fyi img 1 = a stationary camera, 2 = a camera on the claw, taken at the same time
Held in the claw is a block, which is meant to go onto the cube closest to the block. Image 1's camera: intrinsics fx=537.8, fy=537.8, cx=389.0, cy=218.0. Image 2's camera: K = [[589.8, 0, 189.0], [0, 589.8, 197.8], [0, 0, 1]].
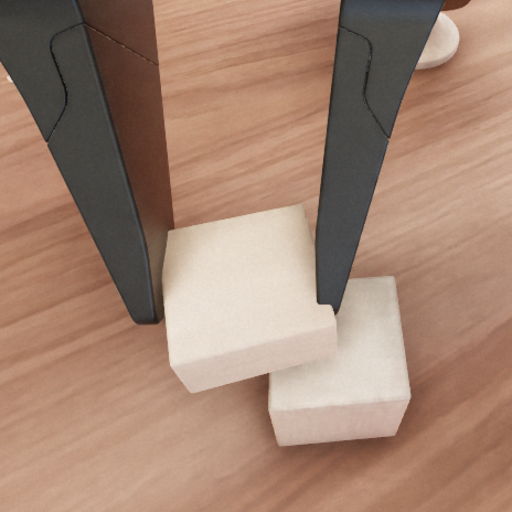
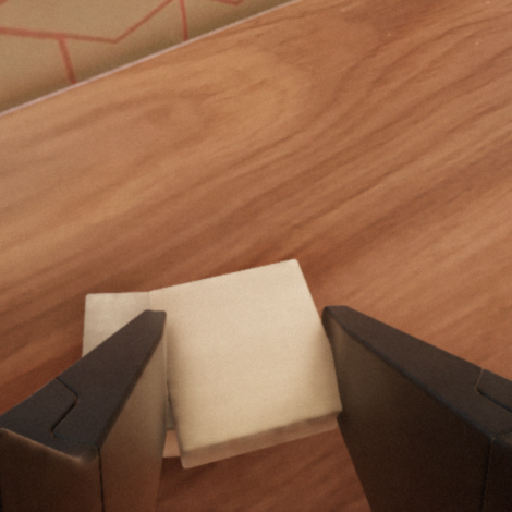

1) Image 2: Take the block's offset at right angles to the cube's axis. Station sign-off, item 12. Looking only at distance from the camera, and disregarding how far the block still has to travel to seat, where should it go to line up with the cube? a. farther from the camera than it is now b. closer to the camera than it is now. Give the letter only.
a

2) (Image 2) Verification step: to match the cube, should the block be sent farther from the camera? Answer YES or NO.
YES

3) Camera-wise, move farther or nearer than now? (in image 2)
Farther

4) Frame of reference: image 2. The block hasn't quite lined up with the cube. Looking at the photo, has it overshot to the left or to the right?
It has overshot to the right.

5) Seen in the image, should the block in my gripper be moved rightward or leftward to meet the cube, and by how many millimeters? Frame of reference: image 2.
Leftward, 17.4 mm

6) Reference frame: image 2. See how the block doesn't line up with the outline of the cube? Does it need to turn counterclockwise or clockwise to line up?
clockwise

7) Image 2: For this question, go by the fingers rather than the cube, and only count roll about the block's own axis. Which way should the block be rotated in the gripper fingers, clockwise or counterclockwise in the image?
Clockwise

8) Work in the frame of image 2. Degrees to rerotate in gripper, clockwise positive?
+13°

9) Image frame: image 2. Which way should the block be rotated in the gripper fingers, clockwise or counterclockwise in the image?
Clockwise
